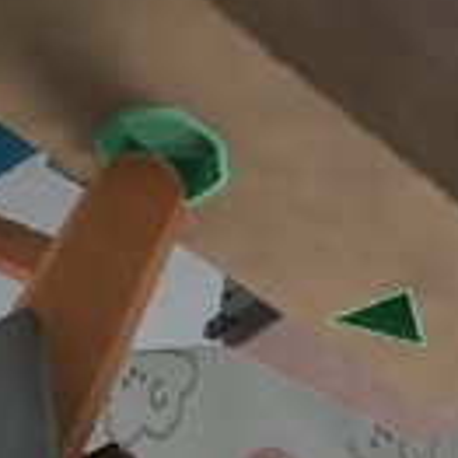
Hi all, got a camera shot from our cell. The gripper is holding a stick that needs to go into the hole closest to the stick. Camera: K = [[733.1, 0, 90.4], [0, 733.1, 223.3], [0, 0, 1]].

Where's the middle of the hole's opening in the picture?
(160, 159)

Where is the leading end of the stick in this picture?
(149, 175)

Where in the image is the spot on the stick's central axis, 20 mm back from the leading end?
(112, 247)

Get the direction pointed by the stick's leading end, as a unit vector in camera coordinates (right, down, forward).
[0.36, -0.64, 0.68]

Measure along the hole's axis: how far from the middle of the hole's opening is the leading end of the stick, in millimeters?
2.7 mm

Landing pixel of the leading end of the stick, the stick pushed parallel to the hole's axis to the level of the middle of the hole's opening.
(153, 165)

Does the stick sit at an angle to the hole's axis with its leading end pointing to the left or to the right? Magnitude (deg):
6 deg right

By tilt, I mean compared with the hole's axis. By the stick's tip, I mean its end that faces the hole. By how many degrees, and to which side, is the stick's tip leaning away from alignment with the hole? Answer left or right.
6 degrees, right

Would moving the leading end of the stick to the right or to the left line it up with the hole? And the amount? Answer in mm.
0.9 mm right

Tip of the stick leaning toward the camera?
No

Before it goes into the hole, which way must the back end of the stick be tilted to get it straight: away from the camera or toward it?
The back end must be tilted 7° away from the camera.

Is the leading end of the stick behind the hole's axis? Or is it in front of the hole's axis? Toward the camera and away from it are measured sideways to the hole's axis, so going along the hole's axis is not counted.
Behind

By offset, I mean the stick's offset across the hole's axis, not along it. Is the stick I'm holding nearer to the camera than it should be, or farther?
It's farther than it should be.
